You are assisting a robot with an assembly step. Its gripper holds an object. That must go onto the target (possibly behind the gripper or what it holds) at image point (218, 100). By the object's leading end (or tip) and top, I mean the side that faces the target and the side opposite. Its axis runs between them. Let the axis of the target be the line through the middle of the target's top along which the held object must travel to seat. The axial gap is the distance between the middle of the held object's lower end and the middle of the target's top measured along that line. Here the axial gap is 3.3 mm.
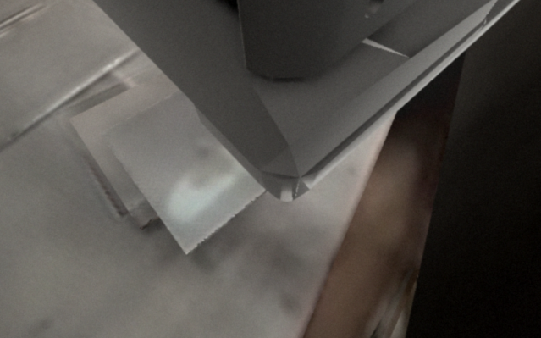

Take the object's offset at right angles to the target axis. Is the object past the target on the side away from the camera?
No
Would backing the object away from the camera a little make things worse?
No
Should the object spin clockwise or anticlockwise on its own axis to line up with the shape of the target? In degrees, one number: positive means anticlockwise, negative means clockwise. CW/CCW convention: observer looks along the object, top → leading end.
-1
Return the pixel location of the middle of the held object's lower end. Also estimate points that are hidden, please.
[256, 113]
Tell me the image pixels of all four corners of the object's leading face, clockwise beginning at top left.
[102, 136], [297, 29], [387, 93], [187, 256]
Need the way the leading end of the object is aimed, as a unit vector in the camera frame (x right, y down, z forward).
[-0.05, 0.54, 0.84]
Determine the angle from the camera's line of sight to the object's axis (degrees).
38°
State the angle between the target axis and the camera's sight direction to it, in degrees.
40°
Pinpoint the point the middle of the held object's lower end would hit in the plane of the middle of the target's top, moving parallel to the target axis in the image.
[255, 118]
